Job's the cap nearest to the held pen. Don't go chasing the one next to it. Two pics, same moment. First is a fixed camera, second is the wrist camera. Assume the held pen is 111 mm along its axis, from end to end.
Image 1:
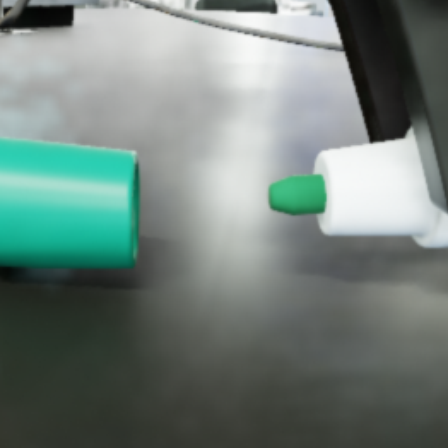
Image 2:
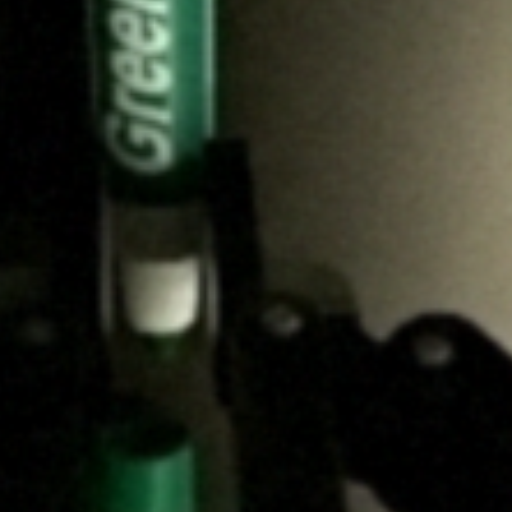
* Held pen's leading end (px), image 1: (269, 196)
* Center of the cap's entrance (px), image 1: (135, 210)
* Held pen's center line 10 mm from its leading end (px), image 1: (343, 191)
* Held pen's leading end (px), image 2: (162, 354)
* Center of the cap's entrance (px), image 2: (143, 437)
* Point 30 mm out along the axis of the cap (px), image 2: (139, 278)
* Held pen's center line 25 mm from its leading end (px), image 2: (157, 217)
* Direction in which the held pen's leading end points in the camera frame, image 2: [-0.02, 0.88, 0.47]
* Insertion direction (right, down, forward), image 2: [-0.03, 0.92, 0.40]
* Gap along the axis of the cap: 17.4 mm
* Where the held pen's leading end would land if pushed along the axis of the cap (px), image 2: (163, 446)
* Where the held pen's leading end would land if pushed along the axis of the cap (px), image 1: (133, 193)
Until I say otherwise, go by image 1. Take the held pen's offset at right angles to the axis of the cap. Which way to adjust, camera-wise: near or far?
Far.
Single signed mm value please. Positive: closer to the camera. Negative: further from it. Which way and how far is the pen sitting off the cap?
4.1
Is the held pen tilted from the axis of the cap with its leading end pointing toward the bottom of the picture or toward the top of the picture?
Down
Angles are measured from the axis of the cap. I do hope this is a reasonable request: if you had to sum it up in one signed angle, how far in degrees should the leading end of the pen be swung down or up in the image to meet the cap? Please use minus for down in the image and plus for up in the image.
+5°
